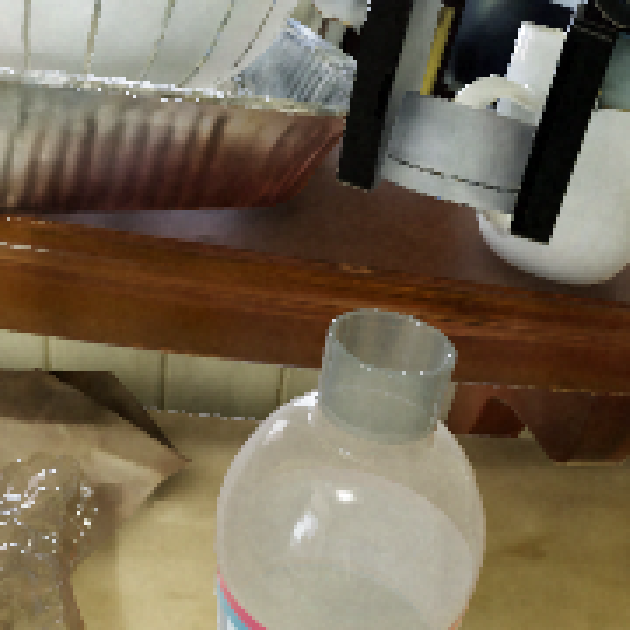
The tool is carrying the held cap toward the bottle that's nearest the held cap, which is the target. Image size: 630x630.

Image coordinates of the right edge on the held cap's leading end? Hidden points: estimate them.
(525, 212)
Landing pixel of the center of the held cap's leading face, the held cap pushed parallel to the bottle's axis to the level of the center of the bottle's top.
(408, 355)
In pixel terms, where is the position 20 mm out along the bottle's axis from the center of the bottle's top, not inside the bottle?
(417, 248)
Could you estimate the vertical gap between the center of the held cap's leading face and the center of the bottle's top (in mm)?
33.4
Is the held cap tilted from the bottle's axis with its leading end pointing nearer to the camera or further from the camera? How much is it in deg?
10° nearer
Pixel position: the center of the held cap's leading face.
(452, 192)
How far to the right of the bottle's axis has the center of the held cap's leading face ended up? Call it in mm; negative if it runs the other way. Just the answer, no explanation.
3.5
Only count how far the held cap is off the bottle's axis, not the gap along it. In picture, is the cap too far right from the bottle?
Yes
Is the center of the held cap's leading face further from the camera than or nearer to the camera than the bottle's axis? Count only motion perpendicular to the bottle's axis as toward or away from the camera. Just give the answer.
nearer
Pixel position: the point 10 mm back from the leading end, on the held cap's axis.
(467, 137)
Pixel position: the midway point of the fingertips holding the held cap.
(451, 193)
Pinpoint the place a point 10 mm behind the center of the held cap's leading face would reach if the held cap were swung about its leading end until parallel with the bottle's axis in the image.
(468, 139)
